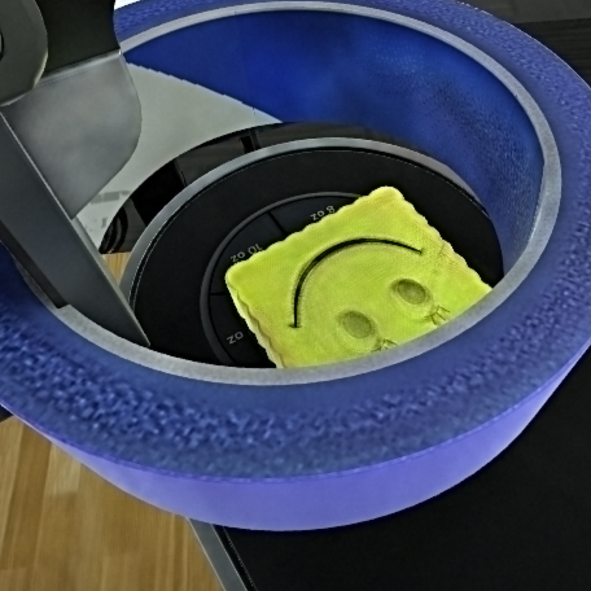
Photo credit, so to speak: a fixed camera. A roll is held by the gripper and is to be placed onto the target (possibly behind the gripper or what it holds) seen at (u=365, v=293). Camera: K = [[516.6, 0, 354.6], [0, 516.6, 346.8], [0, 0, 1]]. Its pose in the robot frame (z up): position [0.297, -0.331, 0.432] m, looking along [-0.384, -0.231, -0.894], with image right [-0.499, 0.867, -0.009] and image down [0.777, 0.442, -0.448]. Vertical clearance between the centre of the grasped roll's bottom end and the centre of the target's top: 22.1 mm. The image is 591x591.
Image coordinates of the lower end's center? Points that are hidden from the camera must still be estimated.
(300, 250)
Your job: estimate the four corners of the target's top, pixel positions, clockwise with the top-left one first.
(216, 271), (390, 179), (521, 316), (331, 441)
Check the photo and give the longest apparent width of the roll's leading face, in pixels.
559
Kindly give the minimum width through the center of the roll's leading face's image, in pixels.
440
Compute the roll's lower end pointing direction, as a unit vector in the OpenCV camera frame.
[-0.01, 0.51, 0.86]
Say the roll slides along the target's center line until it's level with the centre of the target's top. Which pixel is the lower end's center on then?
(310, 309)
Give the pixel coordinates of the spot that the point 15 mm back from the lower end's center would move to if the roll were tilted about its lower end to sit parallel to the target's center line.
(291, 194)
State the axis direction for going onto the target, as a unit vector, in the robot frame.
[0.00, 0.00, -1.00]
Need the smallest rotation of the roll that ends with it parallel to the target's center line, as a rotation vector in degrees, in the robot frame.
[-1, 4, 0]
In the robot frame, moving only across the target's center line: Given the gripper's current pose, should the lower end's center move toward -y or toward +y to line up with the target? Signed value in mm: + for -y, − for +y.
-9
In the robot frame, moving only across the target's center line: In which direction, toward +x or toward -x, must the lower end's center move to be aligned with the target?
-x
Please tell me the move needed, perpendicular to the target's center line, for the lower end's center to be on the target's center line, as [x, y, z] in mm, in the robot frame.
[-10.1, 8.7, 0.0]
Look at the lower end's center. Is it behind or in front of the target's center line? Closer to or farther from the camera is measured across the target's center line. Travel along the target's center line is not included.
In front
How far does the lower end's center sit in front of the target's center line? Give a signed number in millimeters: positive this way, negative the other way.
+3
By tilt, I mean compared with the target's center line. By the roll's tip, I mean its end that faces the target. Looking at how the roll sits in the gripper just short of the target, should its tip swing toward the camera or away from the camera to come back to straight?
Its tip should swing 4° away from the camera.
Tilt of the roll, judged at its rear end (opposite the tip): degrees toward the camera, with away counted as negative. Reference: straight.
-4°
